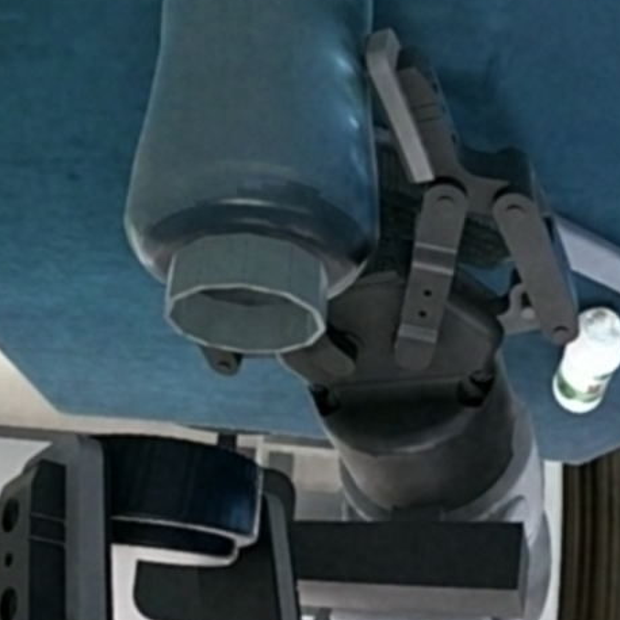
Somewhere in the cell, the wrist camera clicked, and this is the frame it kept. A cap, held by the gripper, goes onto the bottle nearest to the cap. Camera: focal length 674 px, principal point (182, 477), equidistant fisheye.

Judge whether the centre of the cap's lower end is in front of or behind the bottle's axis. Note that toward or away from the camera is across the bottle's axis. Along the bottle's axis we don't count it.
behind

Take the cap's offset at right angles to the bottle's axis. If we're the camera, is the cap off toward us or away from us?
away from us

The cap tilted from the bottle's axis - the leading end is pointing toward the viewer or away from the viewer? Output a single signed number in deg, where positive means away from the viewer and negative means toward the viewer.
1.2

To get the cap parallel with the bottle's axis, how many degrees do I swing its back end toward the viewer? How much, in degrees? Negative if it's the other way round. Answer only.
-1.2

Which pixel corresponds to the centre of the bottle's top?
(243, 322)

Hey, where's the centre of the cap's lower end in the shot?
(163, 459)

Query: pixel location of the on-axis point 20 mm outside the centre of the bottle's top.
(234, 408)

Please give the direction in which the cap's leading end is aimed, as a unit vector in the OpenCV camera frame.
[0.12, -0.97, 0.20]

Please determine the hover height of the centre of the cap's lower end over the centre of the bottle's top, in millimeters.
32

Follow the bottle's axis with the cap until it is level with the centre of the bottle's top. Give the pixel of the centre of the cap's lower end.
(181, 318)
